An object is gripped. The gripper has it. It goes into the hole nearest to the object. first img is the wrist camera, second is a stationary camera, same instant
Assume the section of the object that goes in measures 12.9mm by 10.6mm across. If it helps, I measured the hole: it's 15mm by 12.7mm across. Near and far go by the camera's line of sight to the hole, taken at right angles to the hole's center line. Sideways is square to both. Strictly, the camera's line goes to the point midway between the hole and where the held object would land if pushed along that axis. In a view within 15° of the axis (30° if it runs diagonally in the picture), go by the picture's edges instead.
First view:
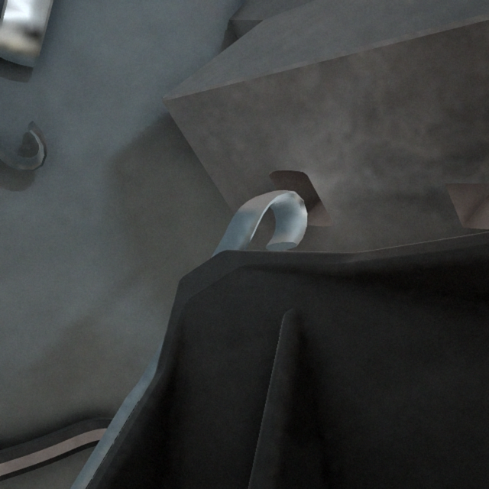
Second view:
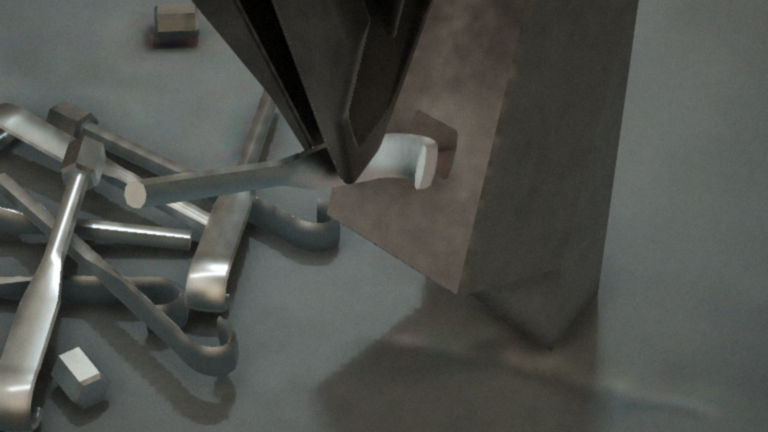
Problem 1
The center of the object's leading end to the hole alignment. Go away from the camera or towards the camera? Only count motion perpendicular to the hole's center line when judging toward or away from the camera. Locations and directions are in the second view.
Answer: Towards
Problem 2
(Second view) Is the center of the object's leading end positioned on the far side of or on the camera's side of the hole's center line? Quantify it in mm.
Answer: Far side, 2 mm
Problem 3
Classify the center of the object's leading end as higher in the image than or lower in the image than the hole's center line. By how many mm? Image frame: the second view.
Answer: Lower, 3 mm
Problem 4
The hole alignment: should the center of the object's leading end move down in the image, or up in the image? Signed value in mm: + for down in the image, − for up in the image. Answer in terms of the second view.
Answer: -3
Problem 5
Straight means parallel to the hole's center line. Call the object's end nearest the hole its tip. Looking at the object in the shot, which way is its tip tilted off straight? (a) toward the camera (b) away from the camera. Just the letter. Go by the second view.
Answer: b
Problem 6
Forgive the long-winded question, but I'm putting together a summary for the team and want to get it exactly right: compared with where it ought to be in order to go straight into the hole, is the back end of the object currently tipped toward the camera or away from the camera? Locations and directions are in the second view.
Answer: Toward
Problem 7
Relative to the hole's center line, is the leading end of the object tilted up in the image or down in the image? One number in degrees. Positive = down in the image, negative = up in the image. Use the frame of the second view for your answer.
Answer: 1.4
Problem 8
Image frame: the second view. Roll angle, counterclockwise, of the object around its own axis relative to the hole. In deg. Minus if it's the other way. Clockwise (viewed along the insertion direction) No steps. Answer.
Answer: 8.1
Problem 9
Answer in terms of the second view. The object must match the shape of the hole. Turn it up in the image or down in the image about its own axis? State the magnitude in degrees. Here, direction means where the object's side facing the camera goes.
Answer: Down, 8.1°
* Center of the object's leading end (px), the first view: [286, 198]
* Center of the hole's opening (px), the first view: [300, 198]
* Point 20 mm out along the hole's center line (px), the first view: [239, 260]
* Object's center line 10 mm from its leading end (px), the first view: [265, 233]
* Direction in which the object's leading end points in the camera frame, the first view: [0.46, -0.78, 0.41]
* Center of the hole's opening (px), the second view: [431, 144]
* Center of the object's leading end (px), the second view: [424, 158]
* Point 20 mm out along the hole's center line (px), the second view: [370, 156]
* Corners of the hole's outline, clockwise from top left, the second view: [414, 107], [460, 132], [448, 182], [403, 156]
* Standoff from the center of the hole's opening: 1 mm
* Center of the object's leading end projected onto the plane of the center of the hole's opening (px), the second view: [426, 158]
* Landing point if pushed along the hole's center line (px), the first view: [288, 196]
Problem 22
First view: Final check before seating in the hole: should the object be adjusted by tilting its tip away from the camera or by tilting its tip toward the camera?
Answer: It should be adjusted by tilting its tip 2.3° toward the camera.
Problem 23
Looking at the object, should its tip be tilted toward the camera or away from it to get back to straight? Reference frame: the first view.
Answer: toward
